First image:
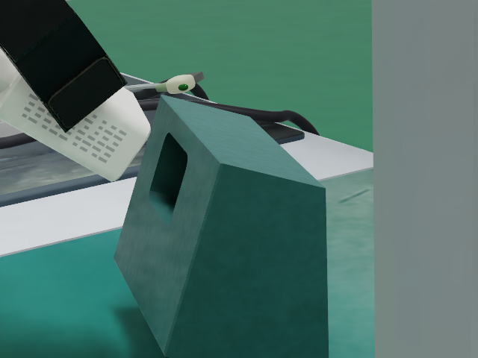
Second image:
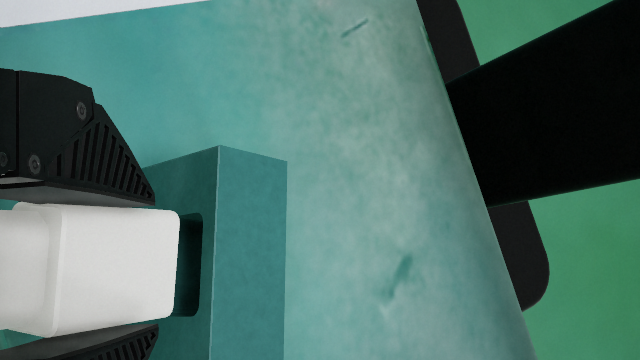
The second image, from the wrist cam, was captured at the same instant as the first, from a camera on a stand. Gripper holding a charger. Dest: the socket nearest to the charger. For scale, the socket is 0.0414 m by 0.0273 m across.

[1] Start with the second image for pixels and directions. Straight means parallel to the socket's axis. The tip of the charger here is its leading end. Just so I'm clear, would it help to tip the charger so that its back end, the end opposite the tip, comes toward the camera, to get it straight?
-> No
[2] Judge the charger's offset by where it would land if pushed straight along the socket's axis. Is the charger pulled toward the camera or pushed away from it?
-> pulled
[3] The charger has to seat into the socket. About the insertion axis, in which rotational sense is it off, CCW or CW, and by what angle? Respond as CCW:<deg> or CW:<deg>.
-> CW:8
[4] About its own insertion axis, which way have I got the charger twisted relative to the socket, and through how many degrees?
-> Clockwise, through 8 degrees.
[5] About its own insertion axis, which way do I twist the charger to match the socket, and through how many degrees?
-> Counterclockwise, through 8 degrees.
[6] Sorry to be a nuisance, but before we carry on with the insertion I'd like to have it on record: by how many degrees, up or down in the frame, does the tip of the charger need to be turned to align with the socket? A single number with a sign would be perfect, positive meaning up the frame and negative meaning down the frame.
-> -5°
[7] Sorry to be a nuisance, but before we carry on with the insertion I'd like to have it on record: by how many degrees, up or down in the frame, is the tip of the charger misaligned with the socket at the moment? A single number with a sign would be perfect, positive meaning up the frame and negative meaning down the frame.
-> +5°
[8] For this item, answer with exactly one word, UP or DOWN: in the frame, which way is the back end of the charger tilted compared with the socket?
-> DOWN
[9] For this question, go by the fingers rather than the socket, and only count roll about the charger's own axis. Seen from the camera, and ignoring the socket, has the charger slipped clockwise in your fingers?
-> Yes
